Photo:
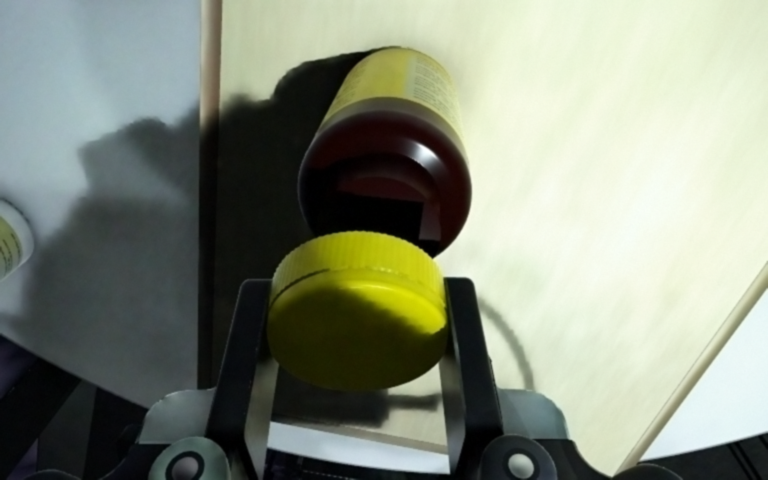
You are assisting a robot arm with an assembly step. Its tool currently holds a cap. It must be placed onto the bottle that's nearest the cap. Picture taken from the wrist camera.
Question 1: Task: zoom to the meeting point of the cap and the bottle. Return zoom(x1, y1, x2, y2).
zoom(240, 90, 530, 380)
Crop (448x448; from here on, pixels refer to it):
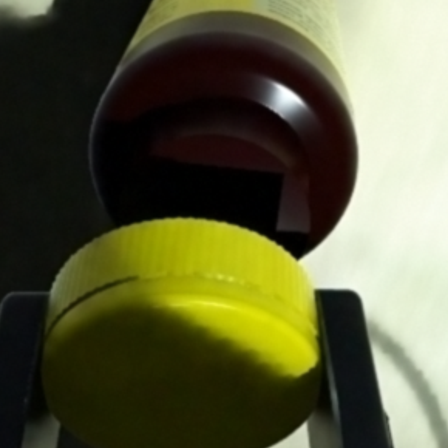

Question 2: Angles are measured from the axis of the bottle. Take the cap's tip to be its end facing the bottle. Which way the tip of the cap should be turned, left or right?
It should be turned to the right.

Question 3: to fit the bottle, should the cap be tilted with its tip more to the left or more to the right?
right

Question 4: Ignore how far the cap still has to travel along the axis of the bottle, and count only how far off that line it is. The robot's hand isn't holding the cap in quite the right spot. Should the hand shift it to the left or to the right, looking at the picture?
It should shift it to the right.

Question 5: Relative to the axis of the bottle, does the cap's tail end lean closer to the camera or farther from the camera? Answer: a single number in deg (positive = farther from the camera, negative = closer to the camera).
+11

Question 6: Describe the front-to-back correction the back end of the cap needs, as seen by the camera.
Leaning toward the camera

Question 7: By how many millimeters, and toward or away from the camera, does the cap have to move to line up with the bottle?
6.2 mm toward the camera.

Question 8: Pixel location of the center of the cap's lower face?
(183, 314)

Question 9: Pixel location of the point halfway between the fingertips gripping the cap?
(184, 324)

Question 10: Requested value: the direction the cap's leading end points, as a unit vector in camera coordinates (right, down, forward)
[-0.02, -0.69, 0.73]

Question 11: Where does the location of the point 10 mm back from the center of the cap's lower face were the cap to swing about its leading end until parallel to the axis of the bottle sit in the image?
(175, 357)

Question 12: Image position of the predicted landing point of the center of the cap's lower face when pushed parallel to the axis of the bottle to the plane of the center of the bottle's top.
(195, 251)
